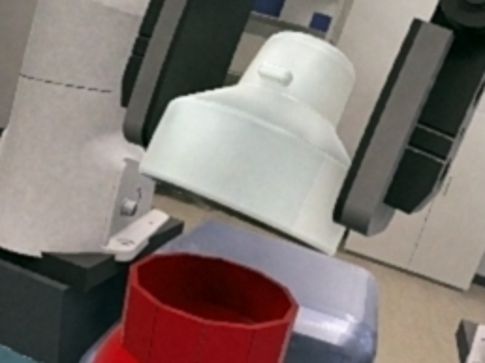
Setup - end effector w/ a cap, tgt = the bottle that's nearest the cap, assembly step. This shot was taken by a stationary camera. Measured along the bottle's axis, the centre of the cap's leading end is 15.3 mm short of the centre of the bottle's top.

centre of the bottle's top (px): [214, 285]
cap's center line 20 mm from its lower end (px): [279, 121]
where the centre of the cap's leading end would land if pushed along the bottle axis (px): [216, 286]
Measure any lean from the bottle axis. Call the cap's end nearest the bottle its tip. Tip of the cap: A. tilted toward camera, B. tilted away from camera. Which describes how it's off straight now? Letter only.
A
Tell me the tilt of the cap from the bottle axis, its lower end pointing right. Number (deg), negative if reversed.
-9
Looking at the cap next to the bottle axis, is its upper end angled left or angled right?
right
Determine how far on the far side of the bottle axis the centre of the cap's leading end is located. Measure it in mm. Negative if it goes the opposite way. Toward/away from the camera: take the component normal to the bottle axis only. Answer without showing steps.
-0.2
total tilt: 18 degrees
